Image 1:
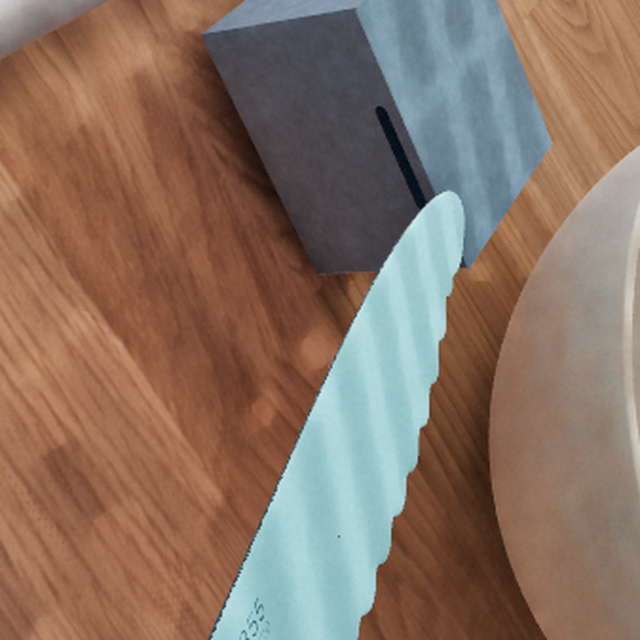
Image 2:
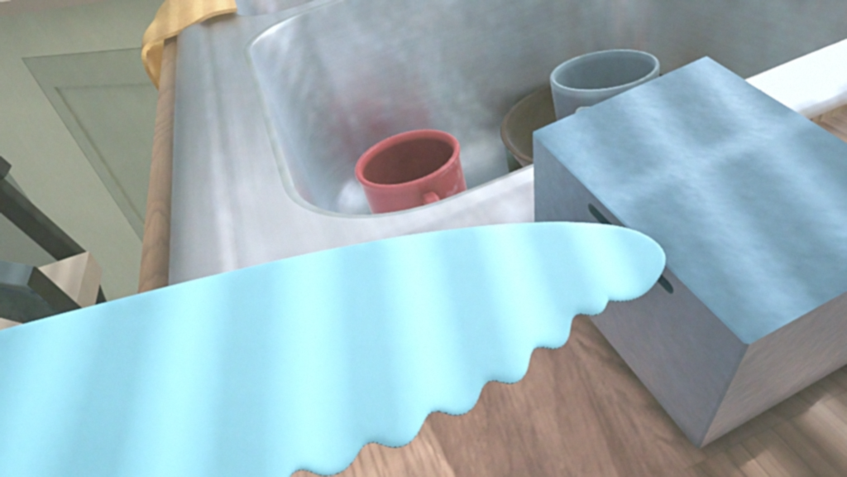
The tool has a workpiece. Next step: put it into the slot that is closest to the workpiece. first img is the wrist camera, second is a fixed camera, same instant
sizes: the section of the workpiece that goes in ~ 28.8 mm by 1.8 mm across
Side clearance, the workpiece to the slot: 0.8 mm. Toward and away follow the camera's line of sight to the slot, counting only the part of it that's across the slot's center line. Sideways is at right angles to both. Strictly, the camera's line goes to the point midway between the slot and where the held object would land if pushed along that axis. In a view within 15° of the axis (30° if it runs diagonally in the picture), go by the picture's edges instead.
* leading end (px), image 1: [460, 204]
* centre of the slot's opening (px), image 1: [401, 159]
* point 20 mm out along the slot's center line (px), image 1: [360, 208]
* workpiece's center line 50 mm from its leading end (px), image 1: [402, 333]
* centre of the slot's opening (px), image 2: [627, 245]
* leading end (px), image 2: [659, 247]
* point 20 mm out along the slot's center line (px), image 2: [552, 282]
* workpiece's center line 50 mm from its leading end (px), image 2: [425, 304]
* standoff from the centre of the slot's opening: 3 mm
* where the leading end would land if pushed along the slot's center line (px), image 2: [673, 240]
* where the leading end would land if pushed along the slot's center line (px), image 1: [466, 196]
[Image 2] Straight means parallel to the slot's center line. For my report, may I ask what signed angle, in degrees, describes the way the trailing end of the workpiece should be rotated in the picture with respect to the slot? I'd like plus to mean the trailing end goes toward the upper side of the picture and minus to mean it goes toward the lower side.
-10°
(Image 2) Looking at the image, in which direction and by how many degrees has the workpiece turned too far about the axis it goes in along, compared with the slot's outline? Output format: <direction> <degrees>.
clockwise 6
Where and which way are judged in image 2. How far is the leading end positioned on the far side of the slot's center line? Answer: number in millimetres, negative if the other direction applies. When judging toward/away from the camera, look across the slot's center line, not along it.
-18
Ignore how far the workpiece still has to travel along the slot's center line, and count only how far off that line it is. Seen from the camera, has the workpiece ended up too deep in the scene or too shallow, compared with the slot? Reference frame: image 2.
Too shallow
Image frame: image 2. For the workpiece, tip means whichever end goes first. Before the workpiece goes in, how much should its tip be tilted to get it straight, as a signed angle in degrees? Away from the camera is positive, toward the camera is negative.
-11°
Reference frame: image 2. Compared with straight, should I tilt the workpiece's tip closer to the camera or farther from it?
Closer to the camera.
